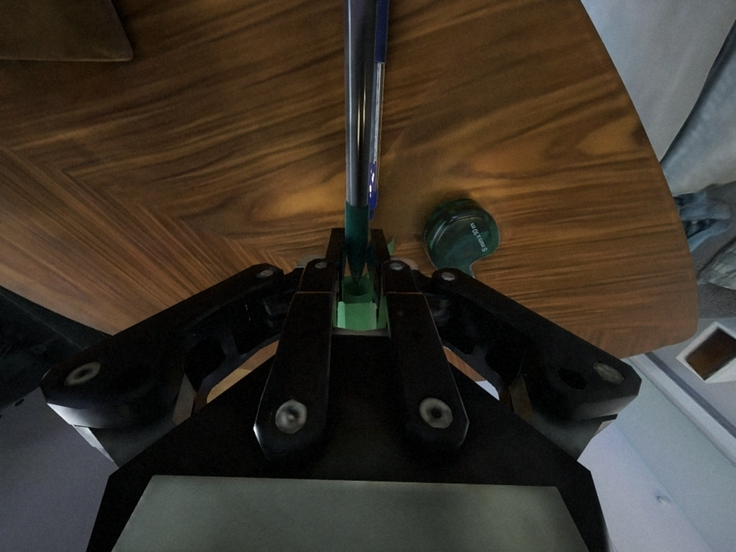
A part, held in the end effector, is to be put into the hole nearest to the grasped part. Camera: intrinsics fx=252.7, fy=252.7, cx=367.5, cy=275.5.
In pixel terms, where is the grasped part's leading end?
[356, 281]
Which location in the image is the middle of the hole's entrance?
[355, 288]
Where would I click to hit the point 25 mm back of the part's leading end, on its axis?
[356, 248]
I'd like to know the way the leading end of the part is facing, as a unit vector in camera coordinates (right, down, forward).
[-0.05, 0.69, 0.72]
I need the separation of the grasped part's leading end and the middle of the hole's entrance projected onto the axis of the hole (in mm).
1.4
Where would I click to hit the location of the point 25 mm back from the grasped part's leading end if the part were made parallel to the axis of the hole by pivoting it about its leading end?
[356, 245]
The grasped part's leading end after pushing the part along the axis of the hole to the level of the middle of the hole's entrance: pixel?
[356, 283]
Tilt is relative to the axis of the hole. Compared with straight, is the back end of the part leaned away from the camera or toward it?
Toward the camera
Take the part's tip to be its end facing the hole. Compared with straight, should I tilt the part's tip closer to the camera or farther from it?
Closer to the camera.
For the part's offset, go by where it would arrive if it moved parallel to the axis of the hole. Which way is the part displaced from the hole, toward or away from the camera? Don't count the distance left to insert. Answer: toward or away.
away
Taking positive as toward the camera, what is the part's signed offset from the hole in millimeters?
-4.6 mm
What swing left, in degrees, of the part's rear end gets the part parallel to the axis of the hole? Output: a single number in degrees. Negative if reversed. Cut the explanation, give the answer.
1
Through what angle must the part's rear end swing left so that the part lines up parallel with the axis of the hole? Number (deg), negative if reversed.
1
